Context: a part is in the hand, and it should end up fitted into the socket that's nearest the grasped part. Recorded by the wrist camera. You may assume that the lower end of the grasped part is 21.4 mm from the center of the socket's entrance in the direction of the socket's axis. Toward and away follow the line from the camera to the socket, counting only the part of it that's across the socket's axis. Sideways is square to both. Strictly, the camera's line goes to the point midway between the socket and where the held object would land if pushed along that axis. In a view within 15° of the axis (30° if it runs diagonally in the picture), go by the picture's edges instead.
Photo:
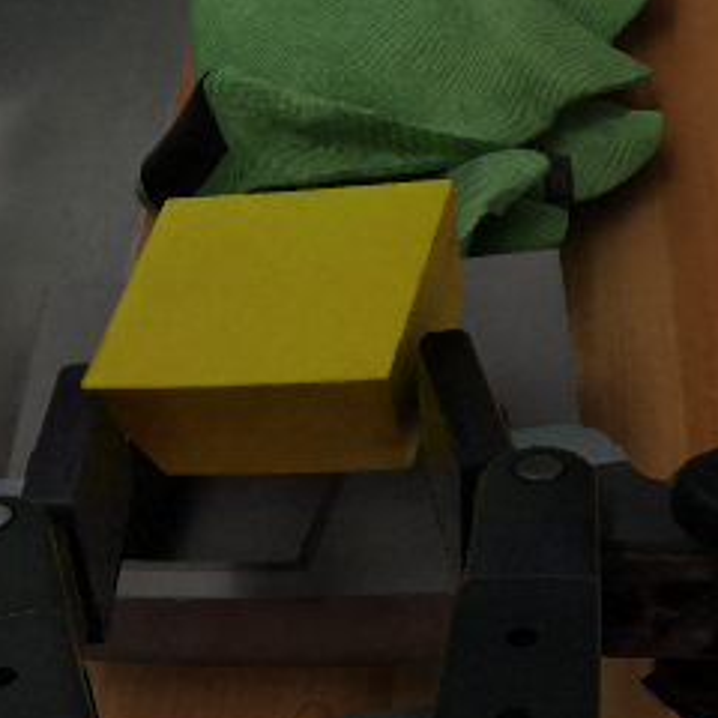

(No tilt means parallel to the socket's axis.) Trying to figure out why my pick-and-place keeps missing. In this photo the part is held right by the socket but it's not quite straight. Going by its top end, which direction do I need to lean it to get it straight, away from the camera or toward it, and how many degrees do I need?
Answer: Away from the camera, 9°

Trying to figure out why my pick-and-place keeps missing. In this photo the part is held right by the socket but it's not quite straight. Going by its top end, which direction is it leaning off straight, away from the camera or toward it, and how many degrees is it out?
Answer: Toward the camera, 9°

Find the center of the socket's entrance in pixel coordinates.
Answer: (214, 485)

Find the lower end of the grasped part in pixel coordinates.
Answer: (315, 391)

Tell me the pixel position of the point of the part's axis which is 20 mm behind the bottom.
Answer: (294, 346)

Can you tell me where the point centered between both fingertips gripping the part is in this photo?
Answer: (270, 405)

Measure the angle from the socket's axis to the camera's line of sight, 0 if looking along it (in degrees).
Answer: 28°

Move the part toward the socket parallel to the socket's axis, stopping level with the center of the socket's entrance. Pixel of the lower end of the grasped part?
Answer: (337, 446)
